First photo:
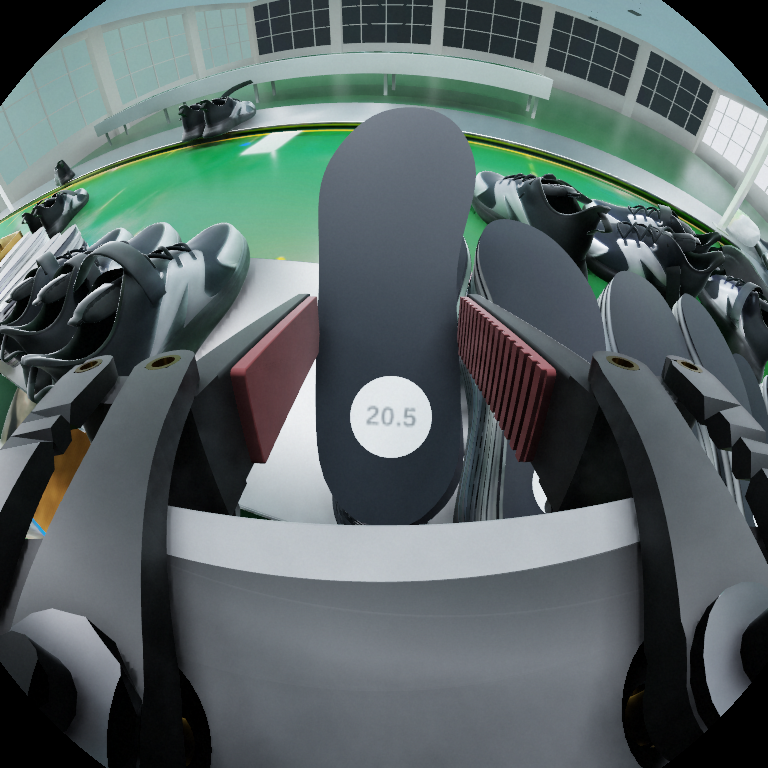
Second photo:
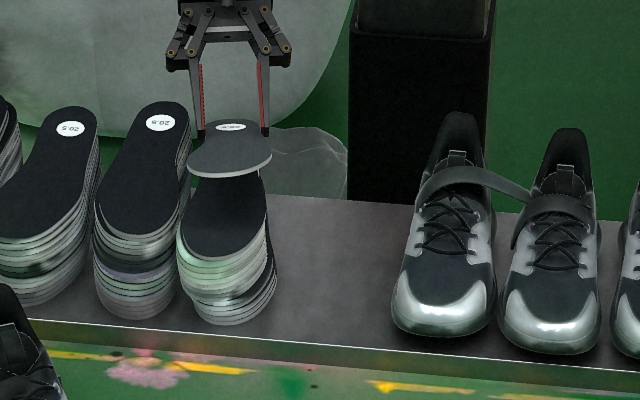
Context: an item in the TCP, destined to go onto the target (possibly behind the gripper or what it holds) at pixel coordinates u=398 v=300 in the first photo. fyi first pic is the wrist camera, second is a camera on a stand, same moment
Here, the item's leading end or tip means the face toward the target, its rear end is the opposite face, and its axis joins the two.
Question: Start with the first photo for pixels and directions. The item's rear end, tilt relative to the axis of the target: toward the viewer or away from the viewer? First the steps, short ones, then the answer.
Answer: Leading end at x=387, y=246
10 mm back along its center line: x=388, y=232
If it were straight, that would be at x=388, y=227
The difference has a component of 4.3 px toward the viewer
At about 1.28 px/mm, that's 4.3 / 1.28 = 3.4 mm
Its rear end leans asin(3.4 / 10) = 20° that way, so its leading end points away from the viewer
=> Toward

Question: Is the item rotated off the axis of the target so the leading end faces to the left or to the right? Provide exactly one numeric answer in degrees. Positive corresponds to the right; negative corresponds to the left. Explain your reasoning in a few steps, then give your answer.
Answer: Leading end at x=387, y=246
10 mm back along its center line: x=388, y=232
If it were straight, that would be at x=388, y=227
The difference has a component of 0.4 px to the right
At about 2.43 px/mm, that's 0.4 / 2.43 = 0.2 mm
Its rear end leans asin(0.2 / 10) = 1° that way, so its leading end points to the left
=> -1

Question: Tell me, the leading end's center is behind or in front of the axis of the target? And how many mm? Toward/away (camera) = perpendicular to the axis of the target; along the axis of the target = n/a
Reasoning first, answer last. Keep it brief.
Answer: The first photo: leading end at x=387, y=246, target at x=398, y=300
The second photo: leading end at x=235, y=148, target at x=229, y=187
Let g be the gap along the axis, d the offset away from the first photo's camera, and s the offset to the right in the first photo
s ≈ -5.8 mm
In the first photo it looks 23.9 mm out along the axis: 0.7 g + 0.71 d + 0.02 s = 23.9
In the second photo it looks 36.1 mm out along the axis: 0.83 g - 0.55 d + 0.01 s = 36.1
Solving: g = 39.9 mm, d = -5.5 mm
=> In front, 5.5 mm
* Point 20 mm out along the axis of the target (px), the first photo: x=399, y=272
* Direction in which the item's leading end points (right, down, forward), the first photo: [-0.01, 0.18, 0.98]
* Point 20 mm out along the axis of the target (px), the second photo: x=229, y=169
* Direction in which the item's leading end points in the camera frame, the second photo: [0.03, 0.97, 0.25]
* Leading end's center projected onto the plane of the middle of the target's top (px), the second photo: x=236, y=184
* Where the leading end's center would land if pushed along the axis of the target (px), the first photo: x=386, y=307
